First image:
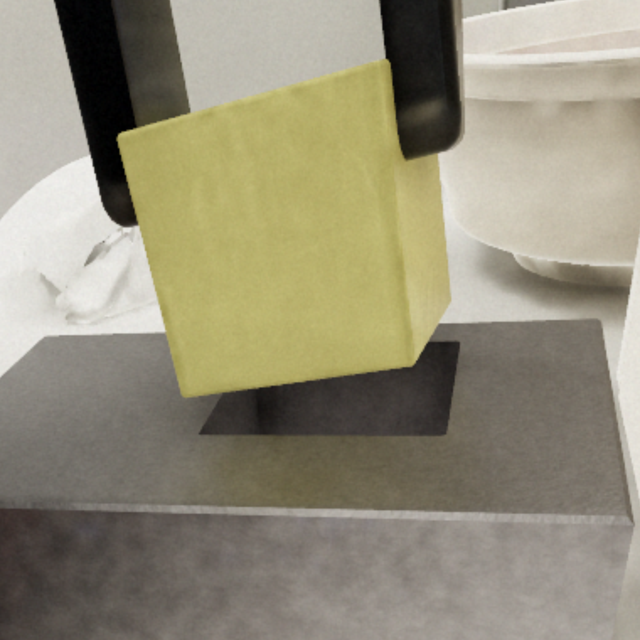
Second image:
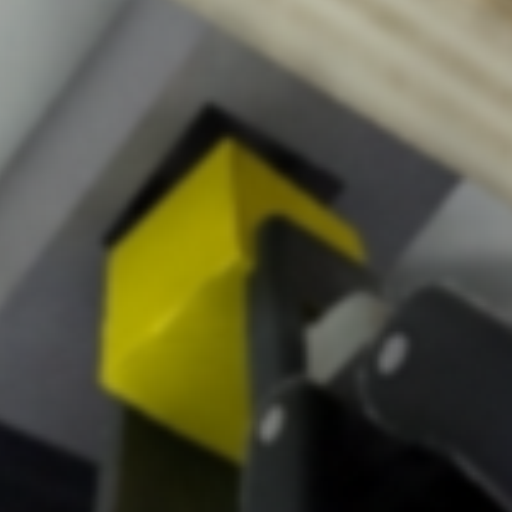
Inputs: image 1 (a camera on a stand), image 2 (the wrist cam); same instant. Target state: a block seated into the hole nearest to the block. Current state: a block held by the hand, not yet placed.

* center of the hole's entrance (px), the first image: (336, 385)
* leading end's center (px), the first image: (322, 349)
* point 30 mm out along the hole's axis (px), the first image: (328, 137)
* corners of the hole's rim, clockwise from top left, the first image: (251, 346), (460, 340), (446, 435), (197, 435)
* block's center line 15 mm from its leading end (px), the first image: (302, 228)
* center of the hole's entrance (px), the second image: (225, 213)
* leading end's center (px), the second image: (234, 242)
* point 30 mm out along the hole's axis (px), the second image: (269, 324)
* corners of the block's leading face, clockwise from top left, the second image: (109, 250), (228, 134), (359, 233), (240, 340)
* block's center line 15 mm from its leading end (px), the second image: (239, 302)
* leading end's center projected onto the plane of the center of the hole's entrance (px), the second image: (227, 223)
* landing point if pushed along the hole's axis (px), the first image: (323, 390)
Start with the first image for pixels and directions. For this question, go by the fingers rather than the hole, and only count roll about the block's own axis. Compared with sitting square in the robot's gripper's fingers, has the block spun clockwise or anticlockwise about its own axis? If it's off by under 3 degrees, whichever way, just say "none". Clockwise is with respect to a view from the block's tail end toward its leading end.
clockwise
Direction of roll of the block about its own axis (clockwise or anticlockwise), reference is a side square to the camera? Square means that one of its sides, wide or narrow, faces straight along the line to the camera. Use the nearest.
clockwise
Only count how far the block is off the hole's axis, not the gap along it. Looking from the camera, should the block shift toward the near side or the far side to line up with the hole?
Far side
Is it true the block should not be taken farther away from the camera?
No
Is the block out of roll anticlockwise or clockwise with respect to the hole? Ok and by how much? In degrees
4.4 degrees clockwise
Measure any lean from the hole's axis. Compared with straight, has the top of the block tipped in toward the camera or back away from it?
It has tipped 7.1 degrees back away from the camera.
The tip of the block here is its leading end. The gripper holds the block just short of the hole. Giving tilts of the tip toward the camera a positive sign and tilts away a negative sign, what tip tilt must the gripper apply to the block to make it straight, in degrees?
-7.1°
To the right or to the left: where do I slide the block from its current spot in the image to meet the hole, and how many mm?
To the right, 1.8 mm
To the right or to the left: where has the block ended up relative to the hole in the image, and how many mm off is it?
To the left, 1.8 mm
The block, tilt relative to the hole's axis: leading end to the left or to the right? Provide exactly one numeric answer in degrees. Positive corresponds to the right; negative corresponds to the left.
7.1
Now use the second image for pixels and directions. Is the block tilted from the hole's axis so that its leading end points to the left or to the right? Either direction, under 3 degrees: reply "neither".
right
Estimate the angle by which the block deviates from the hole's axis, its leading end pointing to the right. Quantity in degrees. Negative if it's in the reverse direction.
10.0
